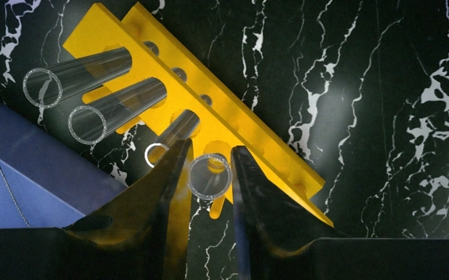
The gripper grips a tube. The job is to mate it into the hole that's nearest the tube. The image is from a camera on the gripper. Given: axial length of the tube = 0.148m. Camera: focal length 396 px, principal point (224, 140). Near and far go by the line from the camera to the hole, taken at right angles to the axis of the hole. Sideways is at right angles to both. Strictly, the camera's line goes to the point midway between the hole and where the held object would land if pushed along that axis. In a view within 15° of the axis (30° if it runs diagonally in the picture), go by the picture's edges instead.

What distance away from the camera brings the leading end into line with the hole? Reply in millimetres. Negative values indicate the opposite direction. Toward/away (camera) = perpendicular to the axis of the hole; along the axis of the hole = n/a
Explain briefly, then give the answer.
Leading end at (217, 163), hole at (218, 155)
Gap along the axis ≈ 3.5 mm
Pushed straight in, it lands at (217, 161)
Its miss has a component of 6.4 px farther from the camera
Scale that way ≈ 1.3 px/mm
Offset = 6.4 / 1.3 = 4.9 mm
=> -4.9
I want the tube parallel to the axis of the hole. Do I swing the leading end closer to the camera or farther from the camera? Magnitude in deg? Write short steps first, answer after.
If it were straight, the tube would be seen about 22° from end-on
It's seen about 2° from end-on
Its rear end leans 22 - 2 = 20° closer to the camera, so its leading end points farther from the camera
=> Closer, 20°
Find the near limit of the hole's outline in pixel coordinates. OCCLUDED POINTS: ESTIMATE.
(224, 141)
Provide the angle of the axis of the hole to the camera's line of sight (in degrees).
21°
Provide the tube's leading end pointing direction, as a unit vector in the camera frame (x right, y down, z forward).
[0.00, 0.03, 1.00]
